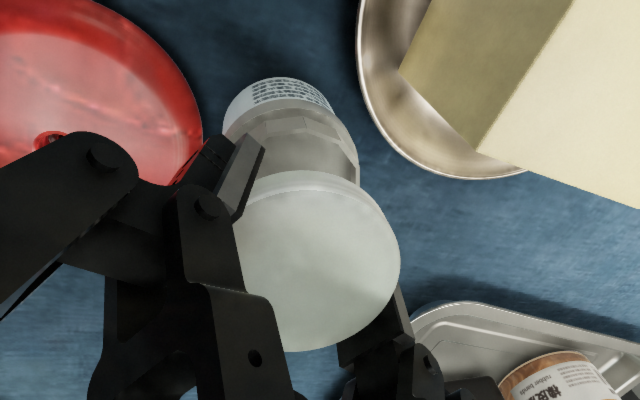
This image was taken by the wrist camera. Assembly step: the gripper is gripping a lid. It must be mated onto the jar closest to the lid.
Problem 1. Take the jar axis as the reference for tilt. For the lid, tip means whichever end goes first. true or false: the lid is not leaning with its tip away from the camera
false
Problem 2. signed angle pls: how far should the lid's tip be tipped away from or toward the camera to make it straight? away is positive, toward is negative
-7°
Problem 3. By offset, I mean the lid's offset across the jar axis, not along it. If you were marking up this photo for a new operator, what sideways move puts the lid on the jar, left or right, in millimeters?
Right, 2.8 mm
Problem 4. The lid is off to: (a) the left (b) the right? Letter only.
a
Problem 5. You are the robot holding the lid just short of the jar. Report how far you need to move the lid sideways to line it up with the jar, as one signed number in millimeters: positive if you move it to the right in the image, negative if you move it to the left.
+2.8 mm
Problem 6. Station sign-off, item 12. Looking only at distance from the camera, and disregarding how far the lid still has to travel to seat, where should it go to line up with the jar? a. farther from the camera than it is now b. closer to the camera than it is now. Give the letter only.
b
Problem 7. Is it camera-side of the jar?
No.
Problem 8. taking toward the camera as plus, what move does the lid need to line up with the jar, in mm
+2.0 mm
